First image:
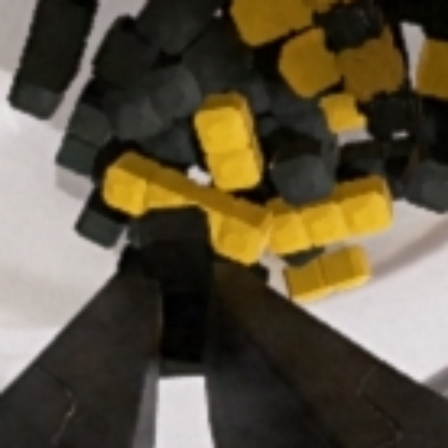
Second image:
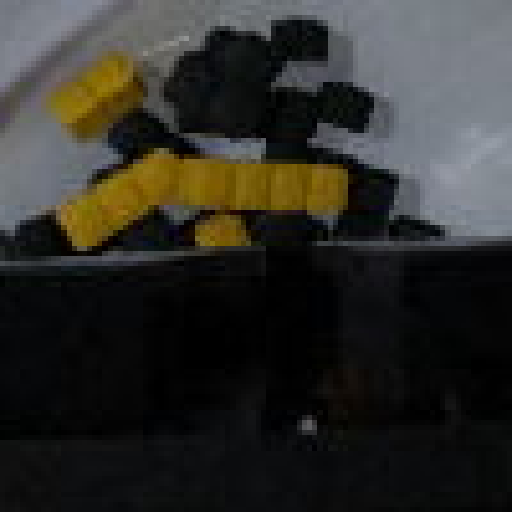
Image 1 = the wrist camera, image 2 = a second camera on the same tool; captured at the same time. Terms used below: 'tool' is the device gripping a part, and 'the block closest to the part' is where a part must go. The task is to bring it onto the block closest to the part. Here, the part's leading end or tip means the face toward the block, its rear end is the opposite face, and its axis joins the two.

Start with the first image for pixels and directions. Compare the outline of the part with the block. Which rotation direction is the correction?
Counterclockwise

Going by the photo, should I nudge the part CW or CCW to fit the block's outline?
Nudge it 15.2° CCW.

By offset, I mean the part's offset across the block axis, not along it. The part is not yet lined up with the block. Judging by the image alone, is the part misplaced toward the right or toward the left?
Toward the left

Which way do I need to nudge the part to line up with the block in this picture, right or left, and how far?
Right, 1.7 mm

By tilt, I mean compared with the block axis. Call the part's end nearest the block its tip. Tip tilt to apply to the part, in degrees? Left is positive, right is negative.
-14.8°

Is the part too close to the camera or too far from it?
Too far

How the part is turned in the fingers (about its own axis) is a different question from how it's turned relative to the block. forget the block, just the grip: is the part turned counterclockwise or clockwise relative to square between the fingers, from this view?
counterclockwise

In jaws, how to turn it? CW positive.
+5.1°

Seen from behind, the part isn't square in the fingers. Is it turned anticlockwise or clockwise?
anticlockwise
